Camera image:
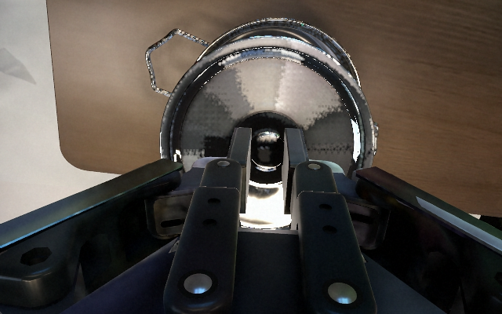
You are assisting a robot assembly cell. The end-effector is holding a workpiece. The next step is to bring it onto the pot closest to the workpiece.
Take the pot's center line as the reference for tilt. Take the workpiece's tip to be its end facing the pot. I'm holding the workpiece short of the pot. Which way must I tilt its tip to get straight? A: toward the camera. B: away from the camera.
A

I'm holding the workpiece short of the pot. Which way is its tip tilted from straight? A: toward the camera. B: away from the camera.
B

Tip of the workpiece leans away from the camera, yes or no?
Yes

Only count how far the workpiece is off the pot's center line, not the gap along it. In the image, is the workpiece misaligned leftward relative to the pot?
Yes
